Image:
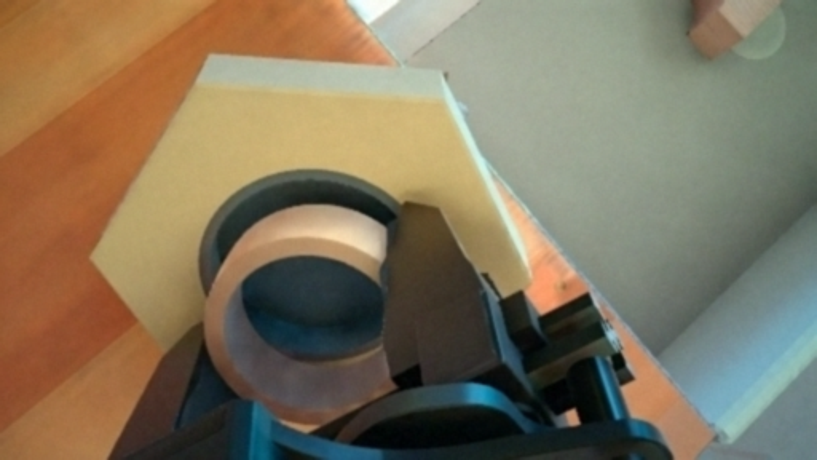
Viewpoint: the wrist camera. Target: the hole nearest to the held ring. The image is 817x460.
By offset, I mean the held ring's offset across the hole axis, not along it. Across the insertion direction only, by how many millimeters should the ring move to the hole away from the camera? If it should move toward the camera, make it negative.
-2 mm
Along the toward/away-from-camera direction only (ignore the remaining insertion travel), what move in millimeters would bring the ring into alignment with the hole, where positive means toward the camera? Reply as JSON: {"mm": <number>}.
{"mm": 2}
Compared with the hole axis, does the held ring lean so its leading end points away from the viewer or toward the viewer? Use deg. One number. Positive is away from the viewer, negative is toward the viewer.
6.1
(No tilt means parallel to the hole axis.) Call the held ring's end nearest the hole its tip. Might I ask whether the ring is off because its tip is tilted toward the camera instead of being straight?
No
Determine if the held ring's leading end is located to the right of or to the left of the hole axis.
Right
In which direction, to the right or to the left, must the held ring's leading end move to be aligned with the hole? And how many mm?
Left, 2 mm
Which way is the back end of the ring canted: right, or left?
It's canted left.
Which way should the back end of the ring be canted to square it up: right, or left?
It should be canted right.
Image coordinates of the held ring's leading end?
[323, 296]
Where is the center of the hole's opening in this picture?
[314, 271]
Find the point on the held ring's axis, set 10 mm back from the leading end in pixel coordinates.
[316, 322]
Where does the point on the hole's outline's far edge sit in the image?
[306, 353]
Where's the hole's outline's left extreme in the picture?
[209, 261]
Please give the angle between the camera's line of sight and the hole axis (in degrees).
33.8°
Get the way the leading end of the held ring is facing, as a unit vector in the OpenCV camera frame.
[0.04, -0.41, 0.91]
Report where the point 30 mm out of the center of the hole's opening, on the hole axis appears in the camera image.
[304, 368]
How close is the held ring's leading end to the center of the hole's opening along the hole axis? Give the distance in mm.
5 mm
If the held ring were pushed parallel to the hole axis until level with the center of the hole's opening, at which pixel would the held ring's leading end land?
[324, 282]
